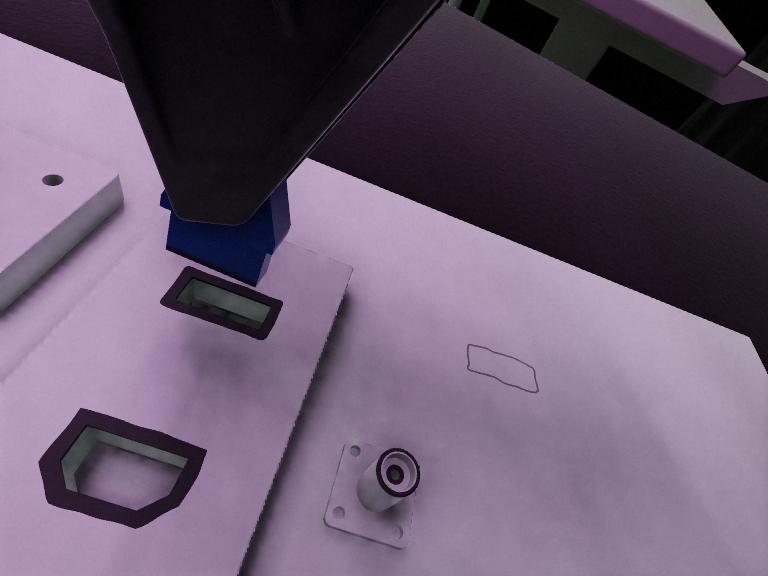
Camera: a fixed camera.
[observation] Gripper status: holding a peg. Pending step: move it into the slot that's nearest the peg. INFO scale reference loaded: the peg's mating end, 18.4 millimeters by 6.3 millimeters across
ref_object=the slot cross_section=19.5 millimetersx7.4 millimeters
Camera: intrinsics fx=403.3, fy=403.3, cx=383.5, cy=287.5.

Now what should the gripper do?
Swing the peg's top 10 degrees left and 11 degrees toward the camera, pivoting on its leading end. Shift the peg 1 mm right and 1 mm toward the camera. Then guide it straight in.
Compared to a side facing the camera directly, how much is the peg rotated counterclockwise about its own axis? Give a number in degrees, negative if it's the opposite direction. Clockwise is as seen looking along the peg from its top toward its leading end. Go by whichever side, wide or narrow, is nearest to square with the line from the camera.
-18
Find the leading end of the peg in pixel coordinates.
(218, 260)
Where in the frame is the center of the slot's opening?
(225, 302)
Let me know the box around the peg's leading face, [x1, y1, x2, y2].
[165, 234, 266, 287]
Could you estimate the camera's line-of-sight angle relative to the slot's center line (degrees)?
35 degrees
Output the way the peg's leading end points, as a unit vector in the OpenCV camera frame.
[-0.41, 0.73, 0.55]
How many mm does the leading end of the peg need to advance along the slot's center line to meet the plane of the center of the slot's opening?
13 mm
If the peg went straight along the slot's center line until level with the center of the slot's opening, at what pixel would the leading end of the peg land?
(218, 299)
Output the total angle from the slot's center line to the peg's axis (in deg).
15 degrees
